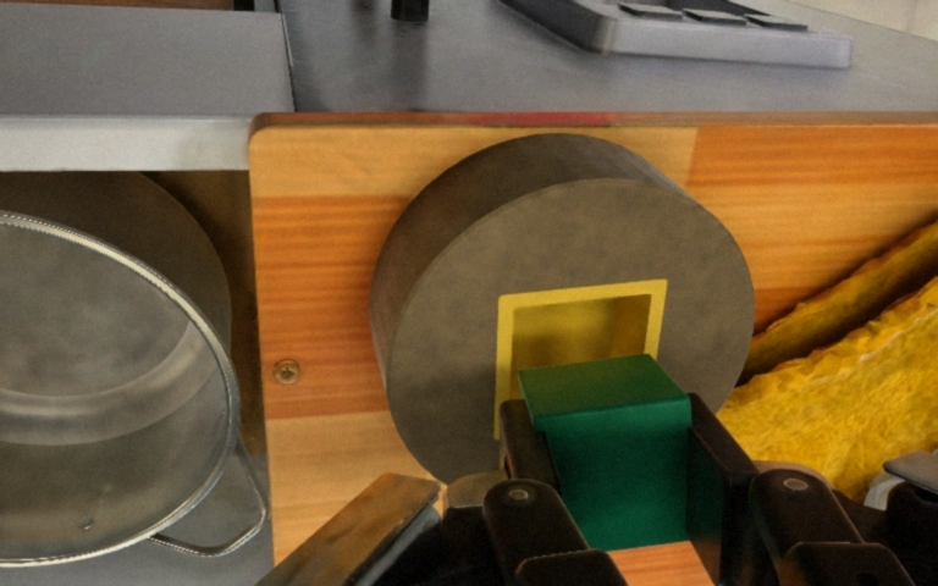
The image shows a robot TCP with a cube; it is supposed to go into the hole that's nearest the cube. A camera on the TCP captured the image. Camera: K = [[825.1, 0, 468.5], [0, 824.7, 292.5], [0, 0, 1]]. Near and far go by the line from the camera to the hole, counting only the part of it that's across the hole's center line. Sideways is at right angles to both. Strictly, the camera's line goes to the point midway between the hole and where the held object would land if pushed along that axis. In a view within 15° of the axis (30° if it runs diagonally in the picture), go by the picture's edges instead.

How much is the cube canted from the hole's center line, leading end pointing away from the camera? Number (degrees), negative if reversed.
19
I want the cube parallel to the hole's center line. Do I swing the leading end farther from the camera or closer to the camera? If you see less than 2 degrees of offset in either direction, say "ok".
Closer
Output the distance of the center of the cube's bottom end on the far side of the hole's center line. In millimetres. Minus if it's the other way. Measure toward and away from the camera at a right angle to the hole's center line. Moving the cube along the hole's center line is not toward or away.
9
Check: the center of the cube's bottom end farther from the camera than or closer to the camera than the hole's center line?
Farther
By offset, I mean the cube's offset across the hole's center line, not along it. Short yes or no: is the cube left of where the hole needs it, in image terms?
Yes
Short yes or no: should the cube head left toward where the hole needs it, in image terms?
No
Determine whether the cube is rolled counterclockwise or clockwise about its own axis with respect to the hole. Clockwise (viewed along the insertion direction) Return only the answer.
Counterclockwise
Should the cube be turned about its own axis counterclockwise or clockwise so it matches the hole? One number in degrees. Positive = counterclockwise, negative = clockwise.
-5
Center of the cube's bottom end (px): (589, 423)
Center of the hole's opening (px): (578, 361)
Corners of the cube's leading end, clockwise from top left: (516, 369), (649, 352), (659, 475), (530, 492)
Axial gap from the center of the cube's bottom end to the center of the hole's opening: 10 mm
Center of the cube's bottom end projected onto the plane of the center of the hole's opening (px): (574, 397)
